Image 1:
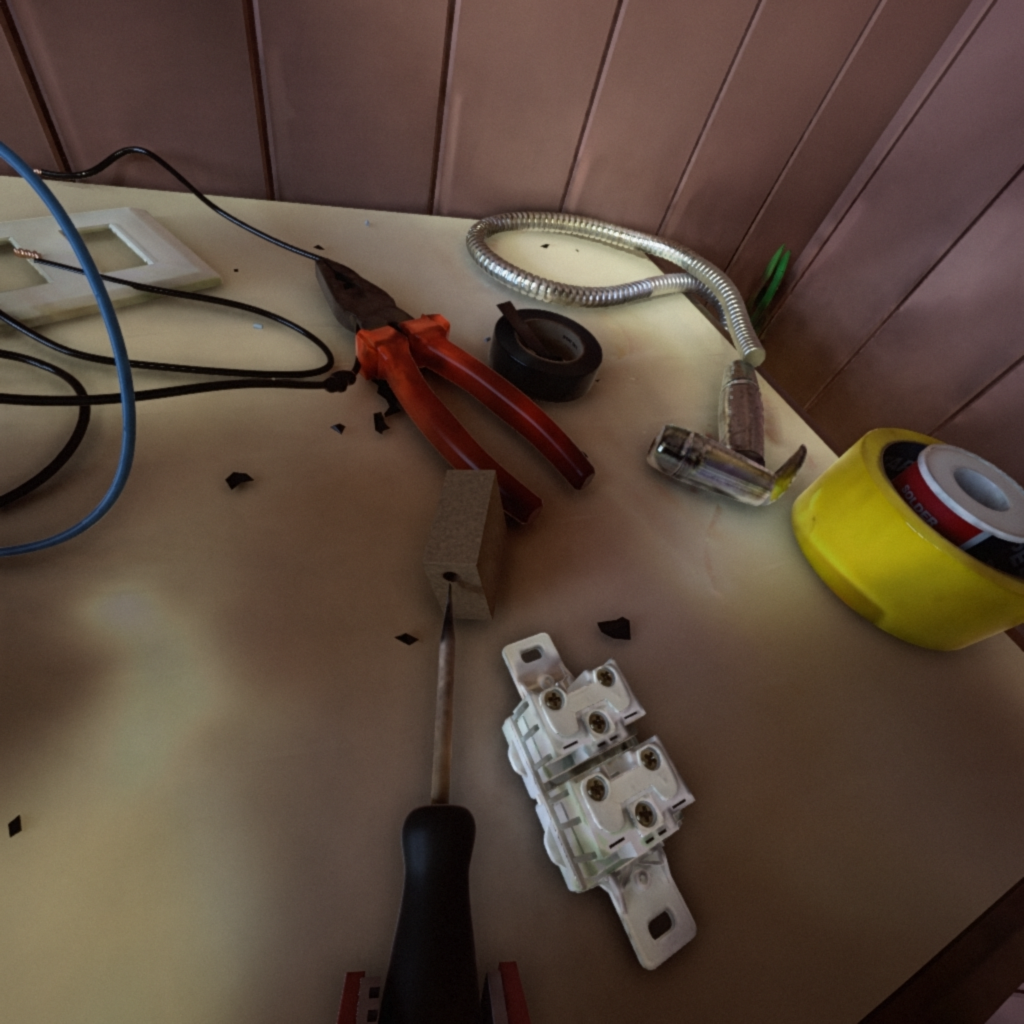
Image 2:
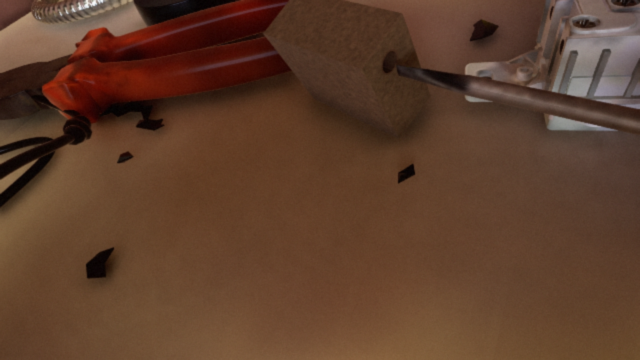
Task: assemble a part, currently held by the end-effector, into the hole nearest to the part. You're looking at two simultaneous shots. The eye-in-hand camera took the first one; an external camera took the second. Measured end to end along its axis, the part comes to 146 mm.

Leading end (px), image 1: (450, 586)

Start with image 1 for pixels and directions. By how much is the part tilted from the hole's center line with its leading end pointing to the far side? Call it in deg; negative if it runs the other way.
-1
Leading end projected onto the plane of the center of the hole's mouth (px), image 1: (451, 580)

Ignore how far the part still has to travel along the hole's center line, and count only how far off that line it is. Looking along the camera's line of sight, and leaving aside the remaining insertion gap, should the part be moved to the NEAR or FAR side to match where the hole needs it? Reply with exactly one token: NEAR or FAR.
NEAR

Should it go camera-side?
Yes.
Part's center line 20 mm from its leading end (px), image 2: (470, 85)
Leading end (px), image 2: (397, 70)
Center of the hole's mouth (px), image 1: (451, 576)

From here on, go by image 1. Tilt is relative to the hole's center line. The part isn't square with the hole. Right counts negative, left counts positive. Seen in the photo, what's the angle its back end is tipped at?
-9°

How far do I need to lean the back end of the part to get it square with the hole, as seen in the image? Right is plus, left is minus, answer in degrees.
-9°
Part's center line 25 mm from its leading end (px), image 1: (446, 659)
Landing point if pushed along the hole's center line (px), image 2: (391, 67)
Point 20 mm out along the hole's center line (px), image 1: (438, 632)
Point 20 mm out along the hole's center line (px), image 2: (455, 83)

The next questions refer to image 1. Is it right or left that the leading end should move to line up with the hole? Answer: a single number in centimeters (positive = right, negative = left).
-0.02

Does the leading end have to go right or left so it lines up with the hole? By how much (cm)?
Left, 0.02 cm
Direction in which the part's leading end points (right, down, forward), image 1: [-0.03, -0.79, 0.61]
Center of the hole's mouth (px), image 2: (389, 62)

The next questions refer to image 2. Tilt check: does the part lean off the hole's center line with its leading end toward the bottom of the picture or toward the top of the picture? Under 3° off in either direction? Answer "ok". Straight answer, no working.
Down

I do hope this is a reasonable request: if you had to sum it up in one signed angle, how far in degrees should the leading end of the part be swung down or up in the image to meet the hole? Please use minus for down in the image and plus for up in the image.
+6°
